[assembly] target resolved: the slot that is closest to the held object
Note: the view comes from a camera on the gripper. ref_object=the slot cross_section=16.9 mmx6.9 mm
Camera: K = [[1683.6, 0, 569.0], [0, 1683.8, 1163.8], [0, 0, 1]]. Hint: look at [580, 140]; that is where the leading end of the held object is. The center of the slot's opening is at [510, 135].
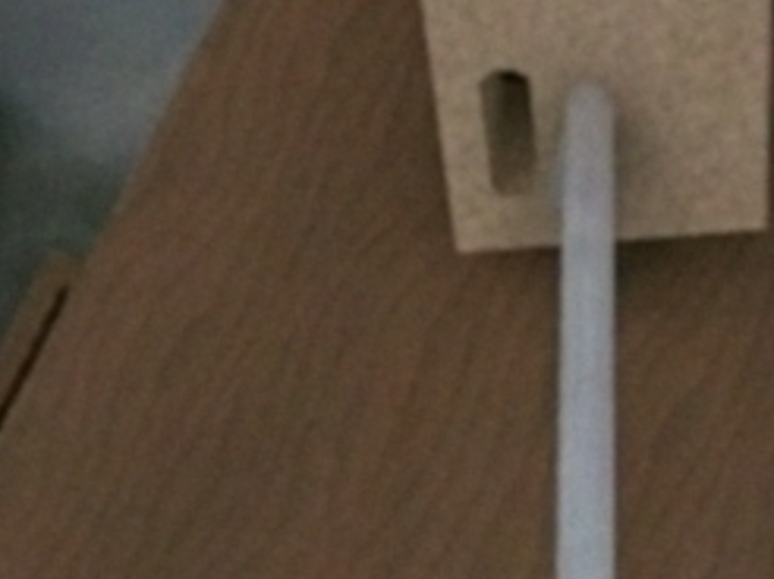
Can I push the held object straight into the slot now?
Not yet. Tilt the held object's rear end 6 degrees nearer to the camera, pivoting on its leading end. Twist it 17 degrees anticlockwise, as seen from its rear end. Move the held object 9.6 mm to the left and 1.2 mm further from the camera. Then guide it straight in.

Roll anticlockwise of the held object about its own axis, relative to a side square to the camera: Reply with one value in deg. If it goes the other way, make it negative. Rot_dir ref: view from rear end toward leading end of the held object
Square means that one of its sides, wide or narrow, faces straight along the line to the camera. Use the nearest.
-12

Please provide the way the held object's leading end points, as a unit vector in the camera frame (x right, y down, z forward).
[0.01, -0.91, 0.41]

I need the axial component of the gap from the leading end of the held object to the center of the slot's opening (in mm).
2.9

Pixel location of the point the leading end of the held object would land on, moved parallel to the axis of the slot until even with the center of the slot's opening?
[580, 128]
